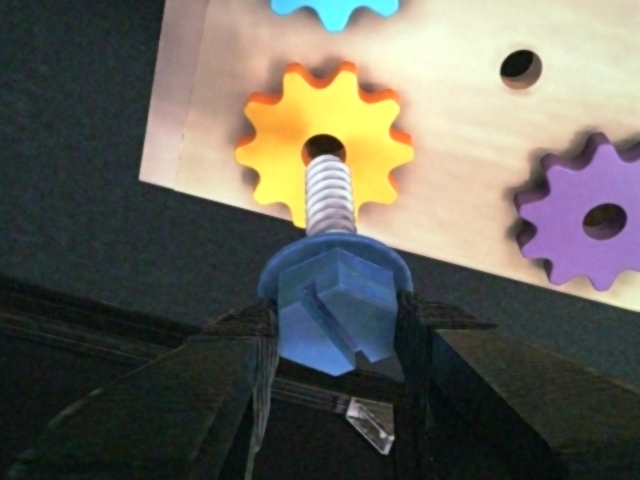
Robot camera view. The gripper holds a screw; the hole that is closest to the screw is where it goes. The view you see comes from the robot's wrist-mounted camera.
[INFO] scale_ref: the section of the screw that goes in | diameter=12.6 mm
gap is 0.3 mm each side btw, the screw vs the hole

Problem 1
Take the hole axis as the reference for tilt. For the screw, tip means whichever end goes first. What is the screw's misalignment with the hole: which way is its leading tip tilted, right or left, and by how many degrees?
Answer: Left, 4.8 degrees
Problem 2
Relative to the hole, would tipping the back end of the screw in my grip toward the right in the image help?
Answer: No
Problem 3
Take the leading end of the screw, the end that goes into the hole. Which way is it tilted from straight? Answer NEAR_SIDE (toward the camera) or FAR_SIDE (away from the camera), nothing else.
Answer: NEAR_SIDE
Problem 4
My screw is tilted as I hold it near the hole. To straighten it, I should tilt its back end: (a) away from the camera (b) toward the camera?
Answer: b
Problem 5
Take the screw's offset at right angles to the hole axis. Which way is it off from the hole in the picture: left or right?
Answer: Right
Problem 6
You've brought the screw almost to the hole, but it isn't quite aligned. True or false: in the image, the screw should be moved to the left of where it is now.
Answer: True
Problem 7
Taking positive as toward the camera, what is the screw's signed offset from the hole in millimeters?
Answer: +4.3 mm
